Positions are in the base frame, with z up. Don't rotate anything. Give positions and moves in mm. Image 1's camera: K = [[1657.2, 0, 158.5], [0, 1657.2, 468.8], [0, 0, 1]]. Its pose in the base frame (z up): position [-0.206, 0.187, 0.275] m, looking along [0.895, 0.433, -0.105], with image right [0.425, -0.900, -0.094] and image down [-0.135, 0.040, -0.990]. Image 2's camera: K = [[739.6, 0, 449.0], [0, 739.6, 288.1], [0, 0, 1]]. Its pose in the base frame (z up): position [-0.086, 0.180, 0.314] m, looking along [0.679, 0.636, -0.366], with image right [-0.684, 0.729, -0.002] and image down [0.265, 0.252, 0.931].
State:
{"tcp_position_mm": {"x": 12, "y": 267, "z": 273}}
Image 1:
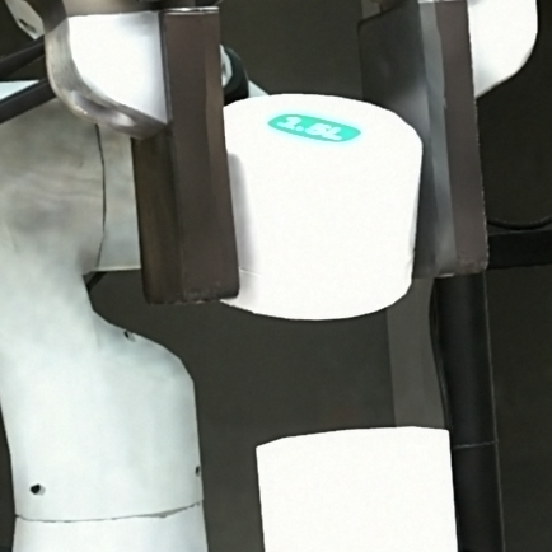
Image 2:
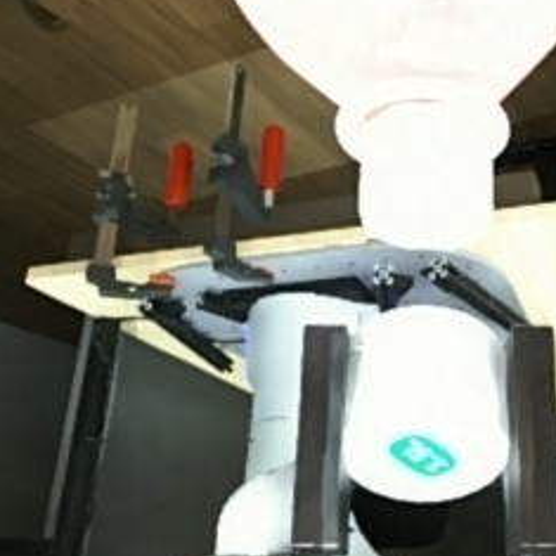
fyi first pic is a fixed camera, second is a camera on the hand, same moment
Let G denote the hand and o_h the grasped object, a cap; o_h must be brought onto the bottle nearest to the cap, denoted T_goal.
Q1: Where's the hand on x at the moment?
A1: 12 mm
